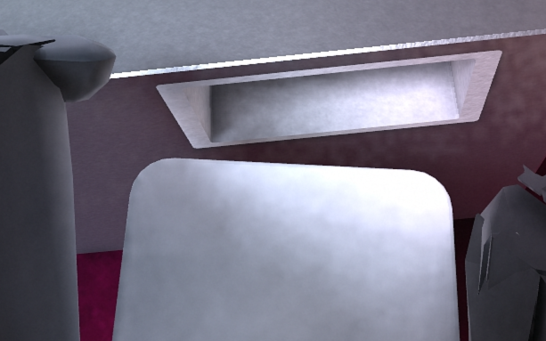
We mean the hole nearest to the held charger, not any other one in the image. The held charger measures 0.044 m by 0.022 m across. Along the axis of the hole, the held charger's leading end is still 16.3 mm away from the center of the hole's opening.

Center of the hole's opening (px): (331, 104)
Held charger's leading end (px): (290, 188)
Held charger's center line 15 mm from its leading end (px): (286, 287)
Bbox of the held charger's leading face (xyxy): [147, 155, 438, 215]
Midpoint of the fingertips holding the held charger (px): (286, 234)
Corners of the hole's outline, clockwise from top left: (181, 88), (476, 58), (459, 118), (211, 143)
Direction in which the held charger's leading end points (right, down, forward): [0.02, -0.92, 0.39]
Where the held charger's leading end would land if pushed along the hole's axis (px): (283, 91)
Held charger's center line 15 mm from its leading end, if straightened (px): (296, 287)
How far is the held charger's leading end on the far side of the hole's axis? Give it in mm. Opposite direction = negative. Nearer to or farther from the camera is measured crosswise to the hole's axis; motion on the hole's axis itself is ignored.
-6.5
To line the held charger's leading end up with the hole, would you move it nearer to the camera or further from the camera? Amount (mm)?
Further, 6.5 mm
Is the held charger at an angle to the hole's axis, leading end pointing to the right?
Yes
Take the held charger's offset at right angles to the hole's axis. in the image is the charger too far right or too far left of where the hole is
too far left
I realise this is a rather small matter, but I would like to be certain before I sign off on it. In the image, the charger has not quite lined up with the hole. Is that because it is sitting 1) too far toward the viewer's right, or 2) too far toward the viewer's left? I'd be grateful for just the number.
2
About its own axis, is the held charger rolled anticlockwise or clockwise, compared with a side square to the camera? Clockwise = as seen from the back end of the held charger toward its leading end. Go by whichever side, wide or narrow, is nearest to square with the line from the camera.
Clockwise
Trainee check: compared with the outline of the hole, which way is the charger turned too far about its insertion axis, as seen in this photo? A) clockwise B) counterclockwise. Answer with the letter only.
A
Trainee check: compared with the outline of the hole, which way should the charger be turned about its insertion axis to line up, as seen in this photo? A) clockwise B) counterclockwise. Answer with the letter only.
B
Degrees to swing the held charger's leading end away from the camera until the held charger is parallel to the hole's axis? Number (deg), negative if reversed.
-1
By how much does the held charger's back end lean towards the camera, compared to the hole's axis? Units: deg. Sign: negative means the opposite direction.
1
